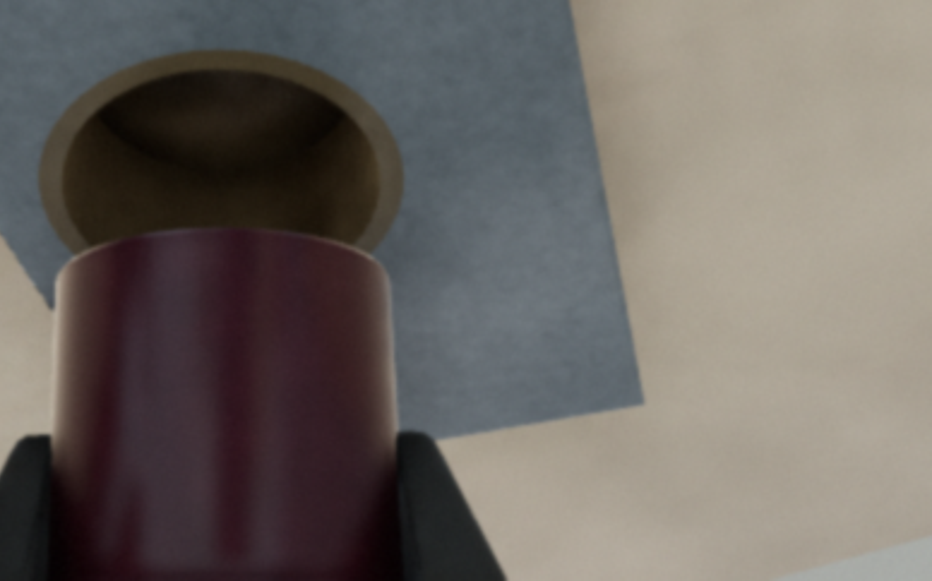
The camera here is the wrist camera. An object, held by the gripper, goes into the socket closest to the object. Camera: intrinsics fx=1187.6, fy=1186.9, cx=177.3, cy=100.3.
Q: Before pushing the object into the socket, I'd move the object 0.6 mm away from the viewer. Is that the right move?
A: No. Tilt the object's tail end 22° toward the viewer, pivoting on its leading end. Then make that move, and slide it straight in.

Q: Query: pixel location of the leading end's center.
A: (221, 284)

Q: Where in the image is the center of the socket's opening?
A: (220, 191)

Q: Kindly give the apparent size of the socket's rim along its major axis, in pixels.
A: 318 px

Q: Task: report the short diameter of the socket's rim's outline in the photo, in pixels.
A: 225 px

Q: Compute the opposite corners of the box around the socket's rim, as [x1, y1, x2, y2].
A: [61, 69, 379, 294]

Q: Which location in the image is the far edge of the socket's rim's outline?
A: (220, 294)

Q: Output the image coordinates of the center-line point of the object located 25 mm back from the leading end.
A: (225, 576)

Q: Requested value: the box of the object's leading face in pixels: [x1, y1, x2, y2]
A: [56, 226, 389, 330]

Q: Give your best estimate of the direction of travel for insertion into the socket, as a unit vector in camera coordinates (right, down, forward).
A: [0.03, -0.66, 0.75]

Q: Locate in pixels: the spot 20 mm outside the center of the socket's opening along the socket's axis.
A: (219, 354)

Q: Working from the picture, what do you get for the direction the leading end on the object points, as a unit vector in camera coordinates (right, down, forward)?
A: [0.01, -0.89, 0.45]

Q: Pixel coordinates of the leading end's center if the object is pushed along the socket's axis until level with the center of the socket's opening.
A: (222, 187)

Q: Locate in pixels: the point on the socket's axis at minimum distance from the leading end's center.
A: (219, 288)

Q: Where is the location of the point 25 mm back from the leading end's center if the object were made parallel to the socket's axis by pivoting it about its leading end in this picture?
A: (221, 538)
